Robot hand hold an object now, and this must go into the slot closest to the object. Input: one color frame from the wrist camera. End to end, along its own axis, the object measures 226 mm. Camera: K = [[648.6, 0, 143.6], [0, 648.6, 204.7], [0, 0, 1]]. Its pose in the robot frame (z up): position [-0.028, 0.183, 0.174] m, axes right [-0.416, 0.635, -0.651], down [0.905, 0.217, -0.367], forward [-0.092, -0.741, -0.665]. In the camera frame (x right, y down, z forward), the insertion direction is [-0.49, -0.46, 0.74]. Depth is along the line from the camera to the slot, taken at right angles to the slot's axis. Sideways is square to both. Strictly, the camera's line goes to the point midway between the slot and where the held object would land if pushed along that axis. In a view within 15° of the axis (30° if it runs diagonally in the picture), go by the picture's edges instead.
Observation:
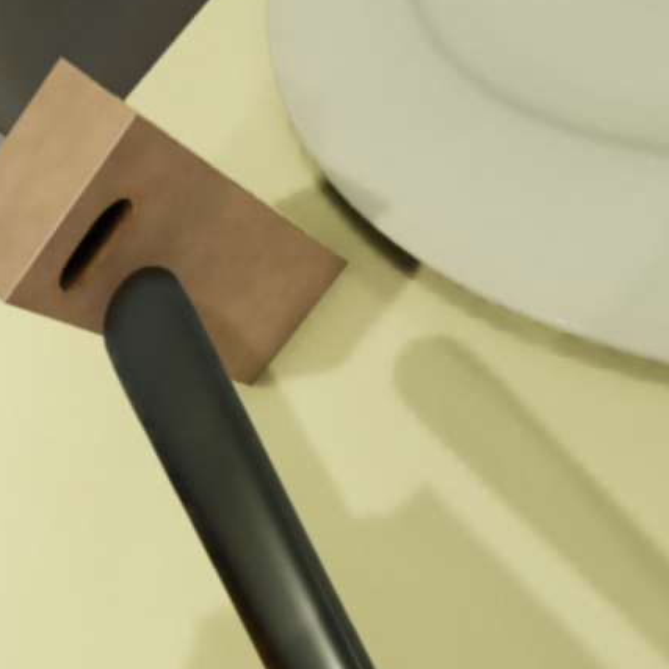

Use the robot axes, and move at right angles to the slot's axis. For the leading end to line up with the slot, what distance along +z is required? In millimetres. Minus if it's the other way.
1.5
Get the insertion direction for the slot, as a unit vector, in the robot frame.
[-0.28, -0.96, 0.00]
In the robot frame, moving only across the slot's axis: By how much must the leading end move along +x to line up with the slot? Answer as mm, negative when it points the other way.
-1.0
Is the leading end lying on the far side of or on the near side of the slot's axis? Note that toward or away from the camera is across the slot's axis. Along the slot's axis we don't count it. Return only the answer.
Far side
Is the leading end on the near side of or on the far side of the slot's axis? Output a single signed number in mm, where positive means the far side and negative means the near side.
1.8
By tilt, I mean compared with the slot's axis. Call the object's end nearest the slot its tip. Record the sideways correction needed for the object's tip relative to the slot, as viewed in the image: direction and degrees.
Left, 9.0°
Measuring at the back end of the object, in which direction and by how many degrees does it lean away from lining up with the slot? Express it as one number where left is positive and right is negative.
+9.0°
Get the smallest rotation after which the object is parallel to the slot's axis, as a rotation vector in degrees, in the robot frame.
[-5, 2, 8]
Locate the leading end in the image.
(124, 281)
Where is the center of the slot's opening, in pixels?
(96, 245)
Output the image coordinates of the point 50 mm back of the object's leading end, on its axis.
(236, 498)
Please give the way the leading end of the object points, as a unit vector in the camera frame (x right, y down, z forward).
[-0.35, -0.53, 0.77]
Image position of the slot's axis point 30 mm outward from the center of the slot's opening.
(168, 330)
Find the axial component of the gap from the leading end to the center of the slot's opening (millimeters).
11.8 mm
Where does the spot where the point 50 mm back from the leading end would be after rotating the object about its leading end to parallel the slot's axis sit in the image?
(284, 470)
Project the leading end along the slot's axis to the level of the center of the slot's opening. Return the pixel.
(98, 251)
